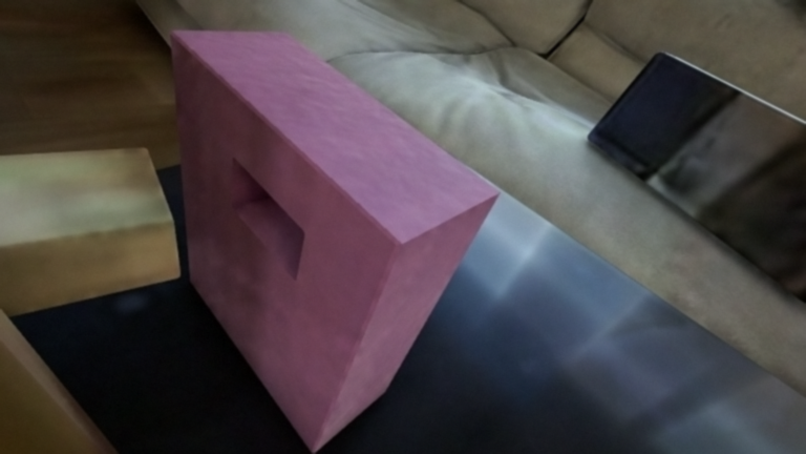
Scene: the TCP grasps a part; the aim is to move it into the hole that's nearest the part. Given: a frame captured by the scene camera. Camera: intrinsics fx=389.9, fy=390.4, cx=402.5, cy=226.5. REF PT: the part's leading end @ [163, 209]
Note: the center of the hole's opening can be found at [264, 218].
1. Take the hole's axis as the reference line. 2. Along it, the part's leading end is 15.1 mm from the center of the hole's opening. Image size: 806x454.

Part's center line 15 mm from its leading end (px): [62, 223]
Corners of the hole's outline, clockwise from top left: [232, 155], [305, 232], [296, 281], [231, 207]
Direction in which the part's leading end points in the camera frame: [0.79, -0.18, 0.58]
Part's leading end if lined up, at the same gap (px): [189, 243]
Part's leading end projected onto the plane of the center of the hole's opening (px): [237, 189]
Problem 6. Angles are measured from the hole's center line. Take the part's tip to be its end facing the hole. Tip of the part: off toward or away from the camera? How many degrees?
Toward, 9°
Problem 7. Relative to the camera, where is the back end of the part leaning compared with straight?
Away from the camera
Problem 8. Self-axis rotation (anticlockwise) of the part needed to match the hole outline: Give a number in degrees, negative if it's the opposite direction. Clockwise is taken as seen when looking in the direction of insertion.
-5
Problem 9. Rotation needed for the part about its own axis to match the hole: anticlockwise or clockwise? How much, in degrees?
5° clockwise
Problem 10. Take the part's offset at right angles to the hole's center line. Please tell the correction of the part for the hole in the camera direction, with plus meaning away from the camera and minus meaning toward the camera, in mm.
-7.5 mm
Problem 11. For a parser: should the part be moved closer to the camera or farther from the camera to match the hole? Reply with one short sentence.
It should be moved closer to the camera.
